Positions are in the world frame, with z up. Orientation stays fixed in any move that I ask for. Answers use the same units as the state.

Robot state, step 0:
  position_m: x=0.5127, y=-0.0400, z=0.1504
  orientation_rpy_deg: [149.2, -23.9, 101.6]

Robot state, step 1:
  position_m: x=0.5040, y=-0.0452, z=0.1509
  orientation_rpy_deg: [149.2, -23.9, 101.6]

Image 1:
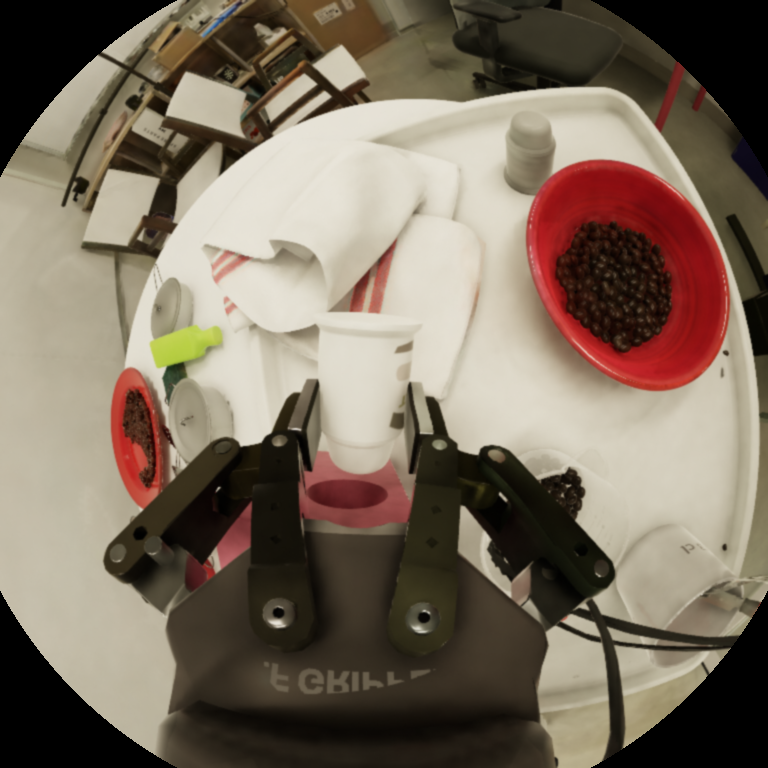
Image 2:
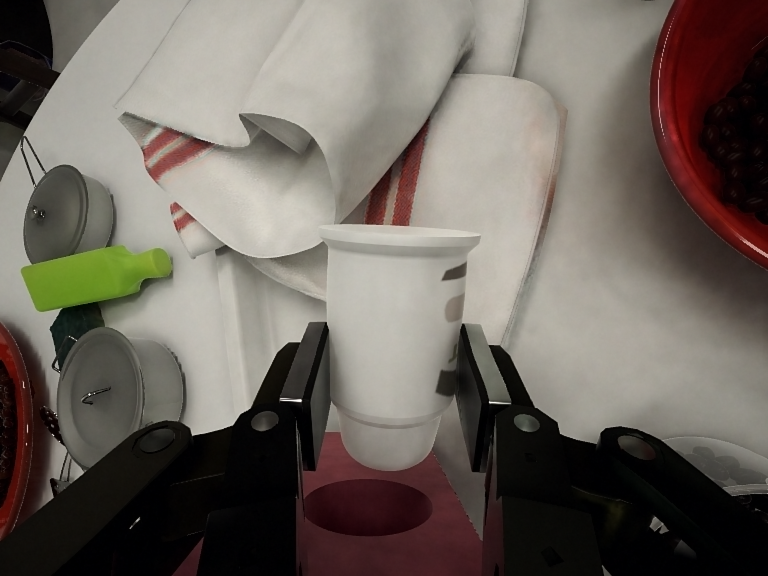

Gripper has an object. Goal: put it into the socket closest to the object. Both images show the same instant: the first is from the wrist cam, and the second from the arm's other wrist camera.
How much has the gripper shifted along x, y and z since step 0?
x=-0.0087, y=-0.0052, z=0.0005
